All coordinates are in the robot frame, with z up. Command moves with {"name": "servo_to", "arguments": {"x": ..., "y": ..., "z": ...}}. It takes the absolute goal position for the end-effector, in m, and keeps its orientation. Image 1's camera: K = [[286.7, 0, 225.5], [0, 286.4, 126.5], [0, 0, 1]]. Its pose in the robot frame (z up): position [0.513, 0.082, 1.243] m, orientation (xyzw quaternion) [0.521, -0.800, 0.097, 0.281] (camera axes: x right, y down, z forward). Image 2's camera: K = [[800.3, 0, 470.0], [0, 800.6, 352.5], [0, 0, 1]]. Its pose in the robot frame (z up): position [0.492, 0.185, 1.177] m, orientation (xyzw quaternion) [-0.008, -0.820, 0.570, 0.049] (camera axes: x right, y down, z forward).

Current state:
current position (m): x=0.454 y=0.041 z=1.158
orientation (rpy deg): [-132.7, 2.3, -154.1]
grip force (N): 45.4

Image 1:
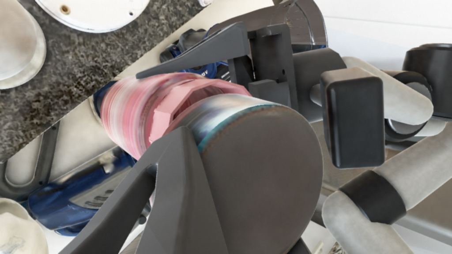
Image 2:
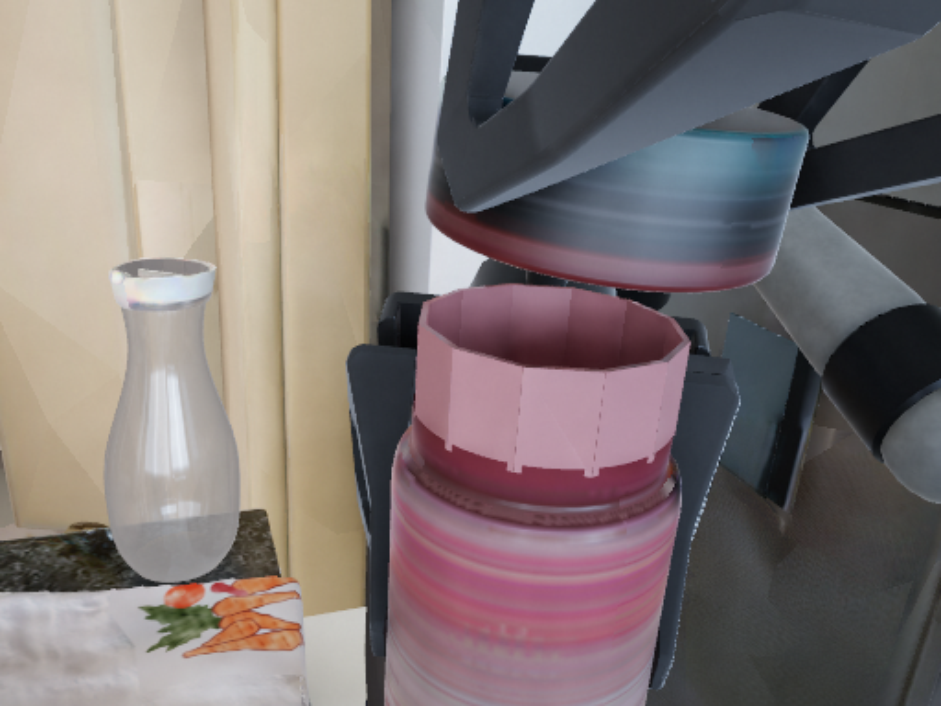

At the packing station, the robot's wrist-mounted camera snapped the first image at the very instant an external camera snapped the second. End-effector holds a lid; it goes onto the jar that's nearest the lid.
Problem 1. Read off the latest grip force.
45.4 N
